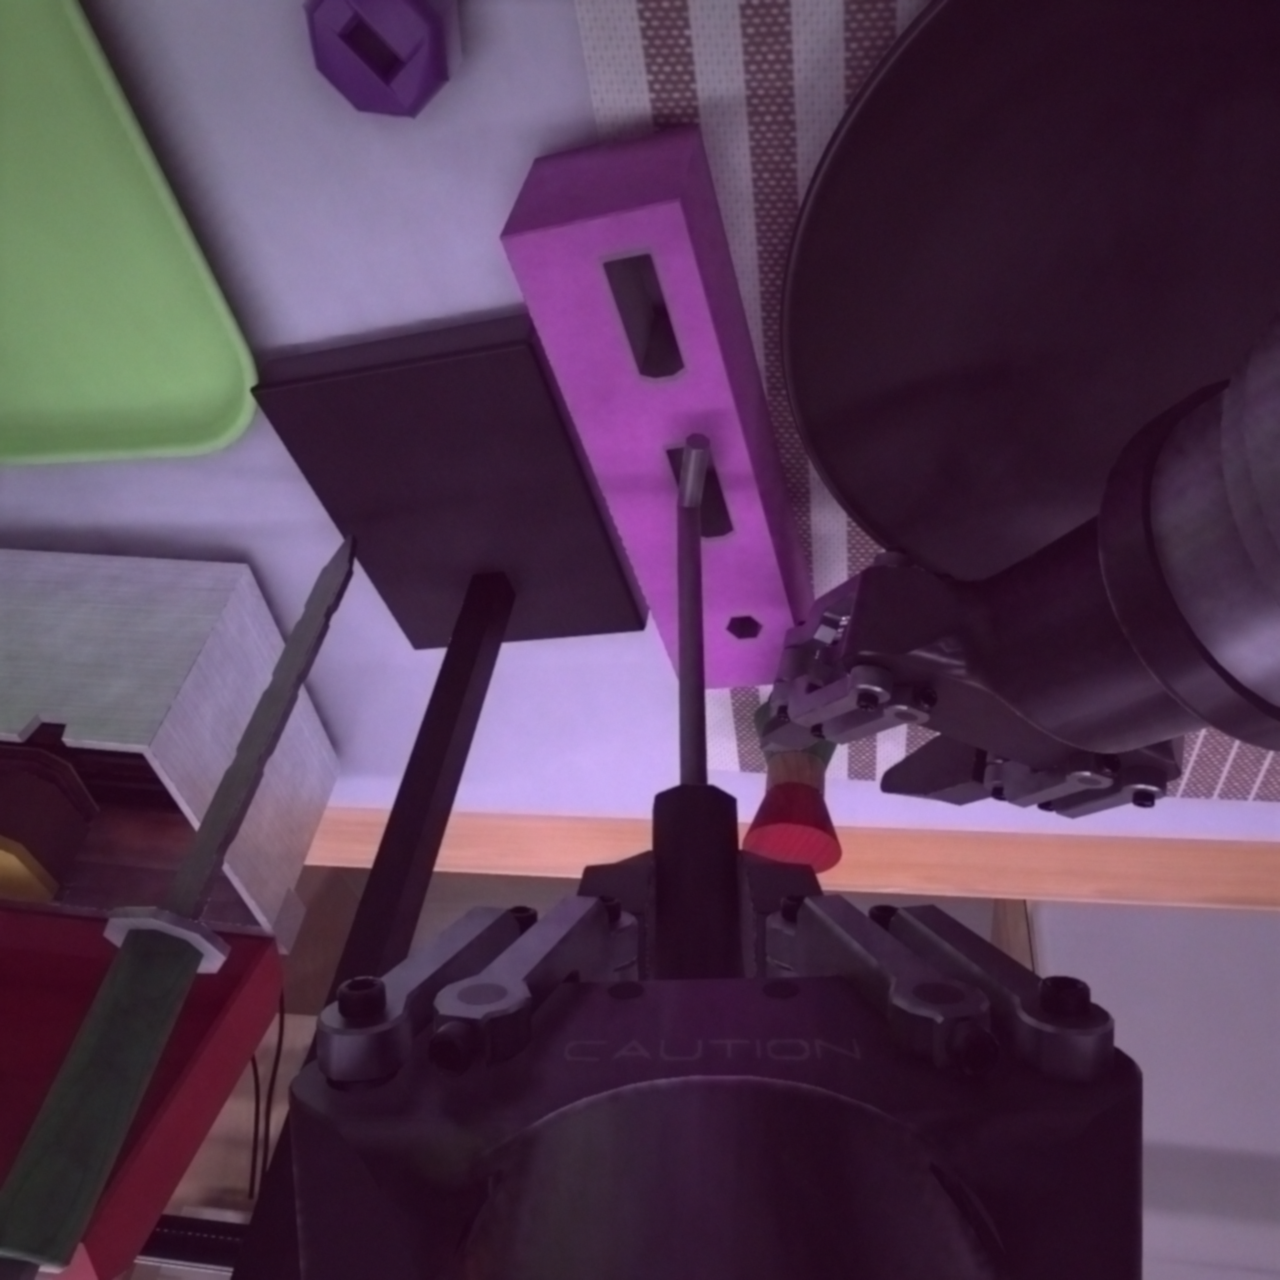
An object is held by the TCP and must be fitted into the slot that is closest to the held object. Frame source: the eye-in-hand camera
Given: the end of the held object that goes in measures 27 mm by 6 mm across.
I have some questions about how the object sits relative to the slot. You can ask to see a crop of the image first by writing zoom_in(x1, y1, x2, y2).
zoom_in(330, 250, 920, 840)
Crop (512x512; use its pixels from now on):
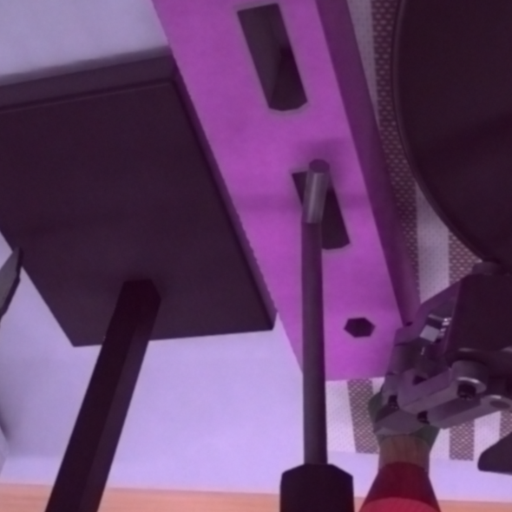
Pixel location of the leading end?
(314, 191)
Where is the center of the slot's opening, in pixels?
(322, 211)
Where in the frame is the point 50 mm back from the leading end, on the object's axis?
(317, 326)
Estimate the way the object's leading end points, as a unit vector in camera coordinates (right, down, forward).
[0.01, -0.82, 0.57]
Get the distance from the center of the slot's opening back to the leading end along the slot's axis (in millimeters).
6 mm
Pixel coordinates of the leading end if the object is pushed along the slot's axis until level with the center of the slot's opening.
(316, 178)
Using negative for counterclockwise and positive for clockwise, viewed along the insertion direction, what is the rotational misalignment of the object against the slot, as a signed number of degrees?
+21°
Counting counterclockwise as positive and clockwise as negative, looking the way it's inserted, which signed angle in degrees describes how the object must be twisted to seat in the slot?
21°
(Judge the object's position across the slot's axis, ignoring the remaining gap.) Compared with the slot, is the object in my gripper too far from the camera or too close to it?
It's too close to the camera.
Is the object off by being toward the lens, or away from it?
Toward the lens, 13 mm.
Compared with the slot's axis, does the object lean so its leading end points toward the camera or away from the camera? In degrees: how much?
toward, 6°
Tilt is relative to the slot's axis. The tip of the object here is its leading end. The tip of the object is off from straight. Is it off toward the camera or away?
toward
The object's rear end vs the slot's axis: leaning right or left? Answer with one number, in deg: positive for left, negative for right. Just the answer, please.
-8
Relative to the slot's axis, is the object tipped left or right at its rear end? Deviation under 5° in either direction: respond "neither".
right
